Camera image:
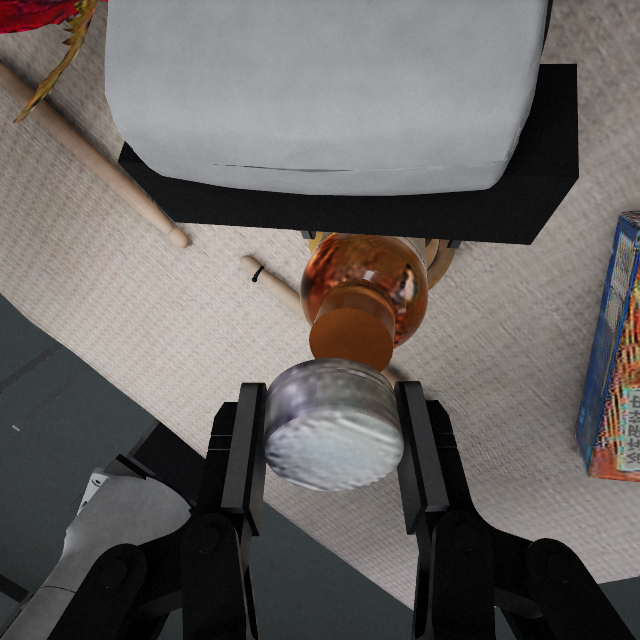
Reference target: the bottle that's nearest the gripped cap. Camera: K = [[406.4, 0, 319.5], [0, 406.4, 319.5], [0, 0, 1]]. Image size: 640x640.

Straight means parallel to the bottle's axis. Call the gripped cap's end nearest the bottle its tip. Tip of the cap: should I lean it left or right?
Right.
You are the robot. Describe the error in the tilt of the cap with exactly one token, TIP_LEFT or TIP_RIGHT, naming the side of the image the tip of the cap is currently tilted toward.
TIP_LEFT
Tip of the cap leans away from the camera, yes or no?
No
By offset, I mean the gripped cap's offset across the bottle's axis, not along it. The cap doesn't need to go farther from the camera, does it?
Yes, it does.
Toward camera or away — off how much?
3.4 mm toward the camera.
